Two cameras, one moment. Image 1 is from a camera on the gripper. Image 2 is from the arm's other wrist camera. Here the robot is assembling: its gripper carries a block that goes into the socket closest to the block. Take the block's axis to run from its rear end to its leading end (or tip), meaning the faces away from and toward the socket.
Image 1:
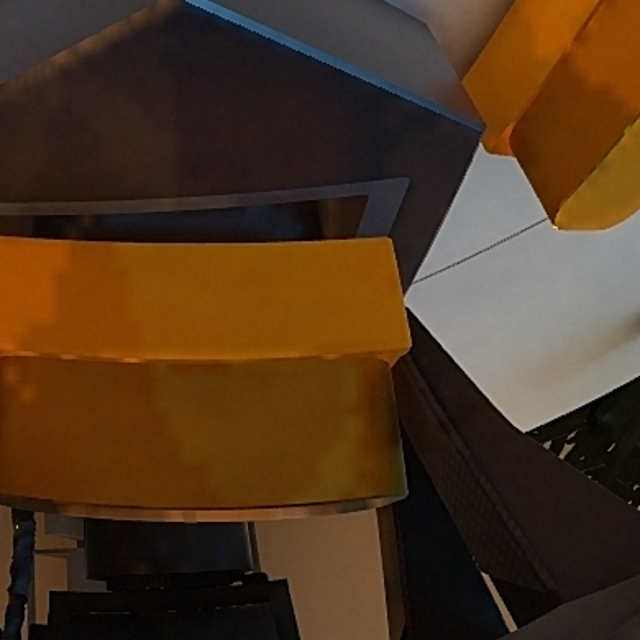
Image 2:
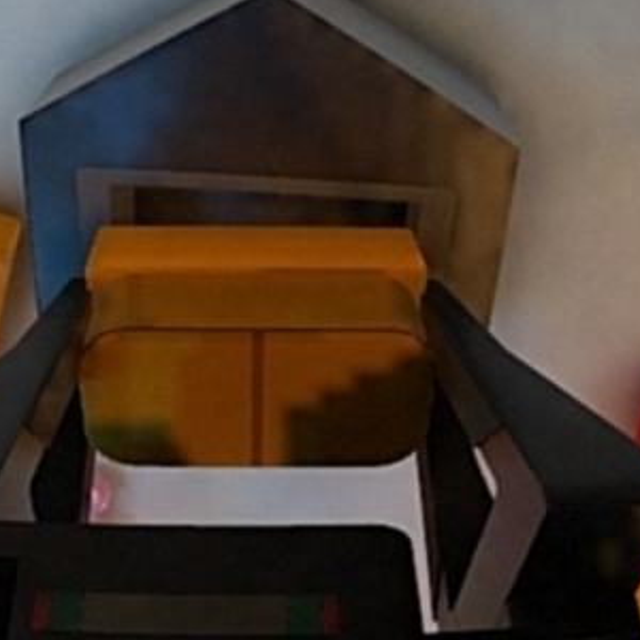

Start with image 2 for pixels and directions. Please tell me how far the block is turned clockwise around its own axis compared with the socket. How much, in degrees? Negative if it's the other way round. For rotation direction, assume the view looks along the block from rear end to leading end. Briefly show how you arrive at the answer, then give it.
Across its leading end, its midline runs from (103, 294) to (405, 296)
Matched to the socket, that would run from (103, 292) to (405, 298)
So it's rolled about 1° counterclockwise
So: -1
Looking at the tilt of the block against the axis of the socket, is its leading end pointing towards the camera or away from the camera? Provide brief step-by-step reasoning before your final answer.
If it were straight, the block would be seen about 32° from end-on
It's seen about 27° from end-on
Its rear end leans 32 - 27 = 5° towards the camera, so its leading end points away from the camera
So: Away
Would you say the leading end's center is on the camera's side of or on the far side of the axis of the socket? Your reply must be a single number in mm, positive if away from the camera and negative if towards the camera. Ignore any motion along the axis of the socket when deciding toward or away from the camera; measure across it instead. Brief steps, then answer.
Image 2: leading end at (254, 295), socket at (261, 260)
Image 1: leading end at (190, 285), socket at (183, 261)
Let g be the gap along the axis, d the offset away from image 2's camera, and s the offset to the right in image 2
s ≈ -0.2 mm
In image 2 it looks 7.1 mm out along the axis: 0.5 g + 0.86 d = 7.1
In image 1 it looks 4.1 mm out along the axis: 0.85 g - 0.52 d - 0.08 s = 4.1
Solving: g = 7.3 mm, d = 4.0 mm
So: 4.0
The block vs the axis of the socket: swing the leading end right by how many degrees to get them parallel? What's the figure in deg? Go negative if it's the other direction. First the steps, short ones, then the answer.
Leading end at (254, 295)
30 mm back along its center line: (256, 372)
If it were straight, that would be at (241, 384)
The difference has a component of 13.6 px right
At about 5.64 px/mm, that's 13.6 / 5.64 = 2.4 mm
Its rear end leans asin(2.4 / 30) = 5° that way, so its leading end points left
So: 5
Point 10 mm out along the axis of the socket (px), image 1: (187, 309)
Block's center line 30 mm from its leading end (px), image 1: (189, 458)
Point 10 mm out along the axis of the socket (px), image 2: (257, 285)
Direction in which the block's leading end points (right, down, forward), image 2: [-0.01, -0.46, 0.89]
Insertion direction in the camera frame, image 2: [0.08, -0.53, 0.84]
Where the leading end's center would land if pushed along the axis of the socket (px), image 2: (257, 277)
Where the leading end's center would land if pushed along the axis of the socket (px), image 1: (186, 250)
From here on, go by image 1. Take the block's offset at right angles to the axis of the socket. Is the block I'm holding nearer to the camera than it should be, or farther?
It's nearer than it should be.
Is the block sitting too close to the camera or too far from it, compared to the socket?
Too close
